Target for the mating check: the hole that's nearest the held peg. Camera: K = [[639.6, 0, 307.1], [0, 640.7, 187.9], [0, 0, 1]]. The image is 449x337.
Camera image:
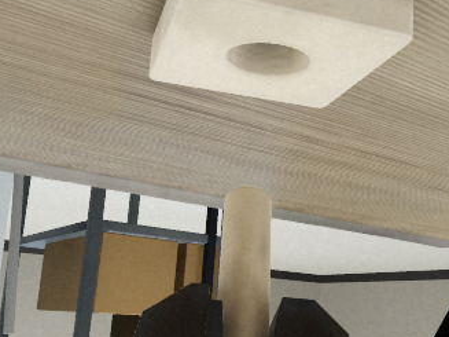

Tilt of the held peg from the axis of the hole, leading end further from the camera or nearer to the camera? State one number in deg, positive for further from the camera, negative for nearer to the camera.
+25

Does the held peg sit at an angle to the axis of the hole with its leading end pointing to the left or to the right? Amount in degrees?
1 deg left

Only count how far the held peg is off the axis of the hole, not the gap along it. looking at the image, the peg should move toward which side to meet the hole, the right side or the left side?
the right side

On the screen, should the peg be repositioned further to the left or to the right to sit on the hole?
It should be repositioned further to the right.

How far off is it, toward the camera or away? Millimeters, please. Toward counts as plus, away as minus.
+4 mm

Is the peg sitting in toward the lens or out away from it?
in
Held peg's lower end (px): (248, 198)
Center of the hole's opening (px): (268, 62)
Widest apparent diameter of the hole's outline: 85 px
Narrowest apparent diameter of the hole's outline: 34 px
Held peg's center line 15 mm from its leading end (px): (245, 267)
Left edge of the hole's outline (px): (225, 58)
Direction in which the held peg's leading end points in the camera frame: [-0.02, -0.80, 0.60]
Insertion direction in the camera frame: [0.05, -0.98, 0.21]

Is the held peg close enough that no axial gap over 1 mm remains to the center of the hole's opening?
No
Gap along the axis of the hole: 30 mm
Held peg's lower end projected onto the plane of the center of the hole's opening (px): (258, 53)
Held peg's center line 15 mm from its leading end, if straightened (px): (242, 277)
